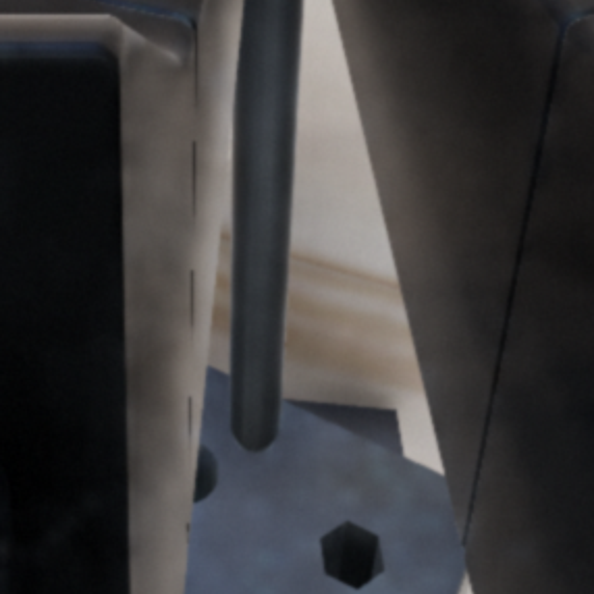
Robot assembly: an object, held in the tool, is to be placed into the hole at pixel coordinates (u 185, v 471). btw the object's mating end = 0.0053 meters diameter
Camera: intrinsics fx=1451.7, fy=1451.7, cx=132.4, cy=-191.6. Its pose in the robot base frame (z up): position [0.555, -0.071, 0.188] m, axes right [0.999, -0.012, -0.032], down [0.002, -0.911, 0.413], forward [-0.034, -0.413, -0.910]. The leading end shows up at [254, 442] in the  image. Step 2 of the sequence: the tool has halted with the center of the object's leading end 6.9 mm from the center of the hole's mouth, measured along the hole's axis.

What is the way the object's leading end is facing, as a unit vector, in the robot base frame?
[0.01, -1.00, -0.04]
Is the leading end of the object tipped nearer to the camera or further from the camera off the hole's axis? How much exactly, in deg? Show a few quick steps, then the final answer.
If it were straight, the object would be seen about 29° from end-on
It's seen about 40° from end-on
Its tail end leans 40 - 29 = 11° further from the camera, so its leading end points nearer to the camera
Answer: nearer, 11°
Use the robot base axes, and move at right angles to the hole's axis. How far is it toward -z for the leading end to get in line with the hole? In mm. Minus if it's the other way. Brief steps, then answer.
Move to the right ≈ -6.7 mm, along [1.00, -0.01, 0.05]
Move further from the camera ≈ 0.3 mm, along [0.05, 0.23, -0.97]
z: -6.7 × 0.05 + 0.3 × -0.97 = -0.6 mm
Answer: 0.6
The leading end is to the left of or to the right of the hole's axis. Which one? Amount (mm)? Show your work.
Leading end at [254, 442], hole at [185, 471]
Gap along the axis ≈ 6.9 mm
Pushed straight in, it lands at [252, 478]
Its miss has a component of 66.6 px to the right
Scale that way ≈ 10.01 px/mm
Offset = 66.6 / 10.01 = 6.7 mm
Answer: right, 6.7 mm
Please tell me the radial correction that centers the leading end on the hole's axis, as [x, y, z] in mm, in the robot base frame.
[-6.6, 0.1, -0.6]
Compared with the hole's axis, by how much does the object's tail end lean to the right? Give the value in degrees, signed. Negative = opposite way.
-1
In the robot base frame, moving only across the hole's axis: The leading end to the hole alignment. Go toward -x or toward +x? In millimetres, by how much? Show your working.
Move to the right ≈ -6.7 mm, along [1.00, -0.01, 0.05]
Move further from the camera ≈ 0.3 mm, along [0.05, 0.23, -0.97]
x: -6.7 × 1.0 + 0.3 × 0.05 = -6.7 mm
Answer: -x, 6.7 mm
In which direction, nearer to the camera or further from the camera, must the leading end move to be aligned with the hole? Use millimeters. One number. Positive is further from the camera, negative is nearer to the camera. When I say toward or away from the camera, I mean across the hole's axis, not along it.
0.3
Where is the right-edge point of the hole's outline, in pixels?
[218, 473]
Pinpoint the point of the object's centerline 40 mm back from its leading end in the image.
[263, 112]
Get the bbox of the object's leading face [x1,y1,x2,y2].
[231, 423, 277, 461]
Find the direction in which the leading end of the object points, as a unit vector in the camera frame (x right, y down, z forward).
[0.02, 0.89, 0.45]
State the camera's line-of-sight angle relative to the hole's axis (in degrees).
28°
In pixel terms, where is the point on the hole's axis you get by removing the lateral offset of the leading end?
[186, 435]
